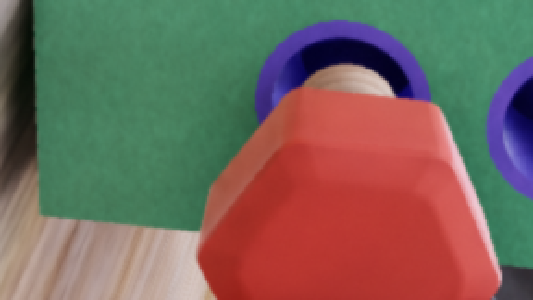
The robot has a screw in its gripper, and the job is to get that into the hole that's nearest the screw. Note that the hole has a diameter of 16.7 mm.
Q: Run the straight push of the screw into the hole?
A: Not yet. Tilt the screw's back end 7° left, pivoting on its leading end. Then slide it straight in.

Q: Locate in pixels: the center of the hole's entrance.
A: (343, 105)

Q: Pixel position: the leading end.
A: (345, 110)

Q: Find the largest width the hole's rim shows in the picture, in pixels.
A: 143 px

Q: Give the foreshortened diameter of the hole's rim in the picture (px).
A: 131 px

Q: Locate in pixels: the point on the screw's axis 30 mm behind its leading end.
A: (350, 249)

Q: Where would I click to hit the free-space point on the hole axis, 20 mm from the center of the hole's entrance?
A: (319, 182)

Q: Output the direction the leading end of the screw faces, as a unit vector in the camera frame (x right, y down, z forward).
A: [-0.08, -0.33, 0.94]

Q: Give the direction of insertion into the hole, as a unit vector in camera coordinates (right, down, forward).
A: [0.05, -0.30, 0.95]

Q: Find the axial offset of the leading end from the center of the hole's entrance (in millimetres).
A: 1.4 mm

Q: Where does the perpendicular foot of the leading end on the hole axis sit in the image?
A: (341, 109)

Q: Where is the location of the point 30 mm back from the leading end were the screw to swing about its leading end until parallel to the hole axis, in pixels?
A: (306, 241)

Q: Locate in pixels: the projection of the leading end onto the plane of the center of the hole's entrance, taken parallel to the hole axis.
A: (346, 105)
